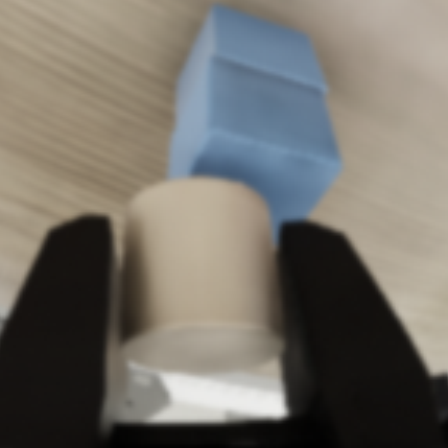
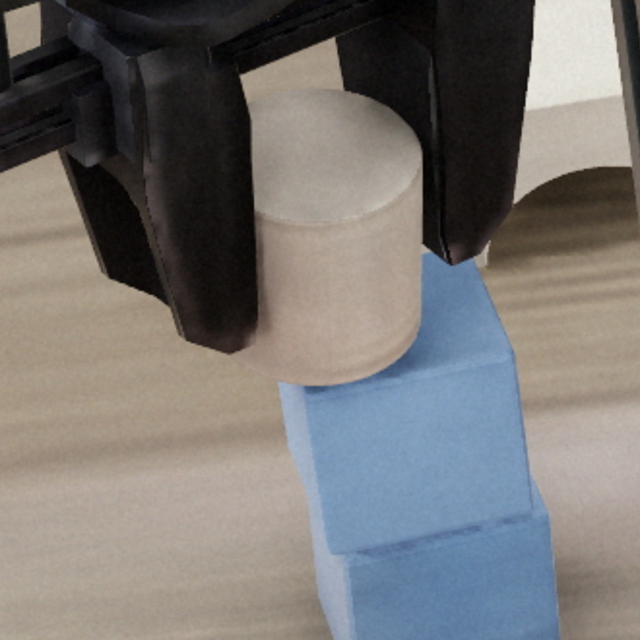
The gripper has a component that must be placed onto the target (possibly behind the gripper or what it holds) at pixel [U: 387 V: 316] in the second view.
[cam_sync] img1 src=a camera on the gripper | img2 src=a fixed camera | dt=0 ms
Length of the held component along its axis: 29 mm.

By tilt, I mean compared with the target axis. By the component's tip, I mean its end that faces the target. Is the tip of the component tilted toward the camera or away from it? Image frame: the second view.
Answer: away

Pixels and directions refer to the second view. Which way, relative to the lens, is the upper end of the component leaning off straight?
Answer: Toward the lens

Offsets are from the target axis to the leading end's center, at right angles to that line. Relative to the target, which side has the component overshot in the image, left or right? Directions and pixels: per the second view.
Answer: Left

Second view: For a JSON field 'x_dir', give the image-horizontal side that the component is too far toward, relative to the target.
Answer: left

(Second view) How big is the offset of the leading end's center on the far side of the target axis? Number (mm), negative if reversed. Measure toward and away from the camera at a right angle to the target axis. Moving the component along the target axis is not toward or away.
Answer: -5.5

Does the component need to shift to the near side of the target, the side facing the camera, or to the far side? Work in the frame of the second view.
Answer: far
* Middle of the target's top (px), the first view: (251, 198)
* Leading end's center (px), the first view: (197, 216)
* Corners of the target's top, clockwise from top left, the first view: (209, 132), (347, 168), (285, 249), (162, 223)
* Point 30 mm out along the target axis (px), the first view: (265, 324)
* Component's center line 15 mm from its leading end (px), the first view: (200, 282)
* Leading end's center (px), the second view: (315, 319)
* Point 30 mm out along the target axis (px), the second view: (366, 134)
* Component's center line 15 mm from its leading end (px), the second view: (315, 235)
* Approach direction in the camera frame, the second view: [0.07, 0.82, 0.57]
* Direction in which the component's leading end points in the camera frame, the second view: [-0.03, 0.76, 0.65]
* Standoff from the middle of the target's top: 4.6 mm
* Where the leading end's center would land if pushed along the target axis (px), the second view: (319, 347)
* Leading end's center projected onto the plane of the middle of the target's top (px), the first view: (197, 199)

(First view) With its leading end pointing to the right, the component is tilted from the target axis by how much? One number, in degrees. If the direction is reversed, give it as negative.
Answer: -1
